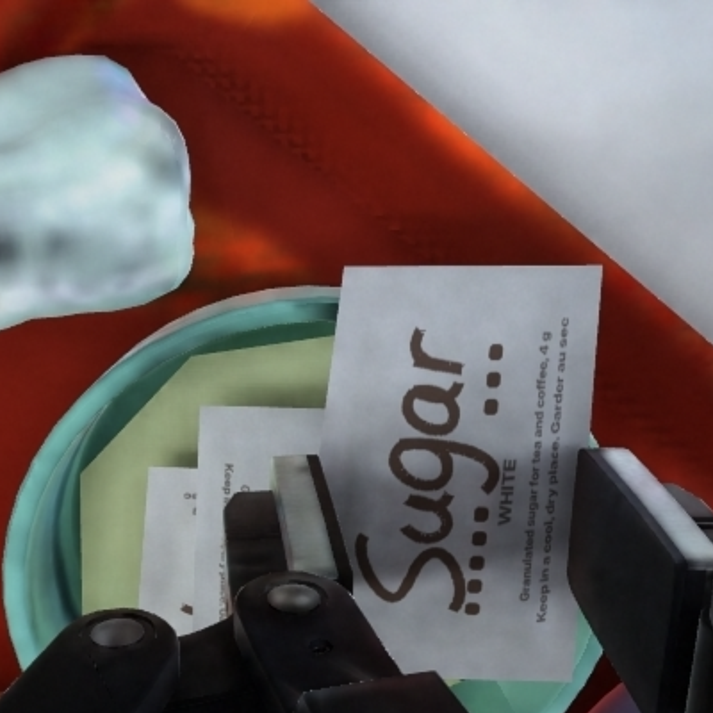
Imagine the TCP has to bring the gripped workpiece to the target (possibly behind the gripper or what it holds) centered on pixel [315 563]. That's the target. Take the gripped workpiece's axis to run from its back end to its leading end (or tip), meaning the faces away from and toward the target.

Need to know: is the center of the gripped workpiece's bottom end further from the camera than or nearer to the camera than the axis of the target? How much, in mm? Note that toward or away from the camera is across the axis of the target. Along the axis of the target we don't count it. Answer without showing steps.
Nearer, 27.7 mm
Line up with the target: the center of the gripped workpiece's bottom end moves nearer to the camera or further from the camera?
Further
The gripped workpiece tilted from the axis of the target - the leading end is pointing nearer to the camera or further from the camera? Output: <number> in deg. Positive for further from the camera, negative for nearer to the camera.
1
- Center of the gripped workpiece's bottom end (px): (449, 489)
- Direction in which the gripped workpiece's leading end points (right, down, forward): [-0.01, -0.41, 0.91]
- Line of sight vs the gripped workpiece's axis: 30°
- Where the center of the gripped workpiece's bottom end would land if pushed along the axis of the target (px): (405, 389)
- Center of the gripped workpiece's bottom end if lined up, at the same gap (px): (340, 686)
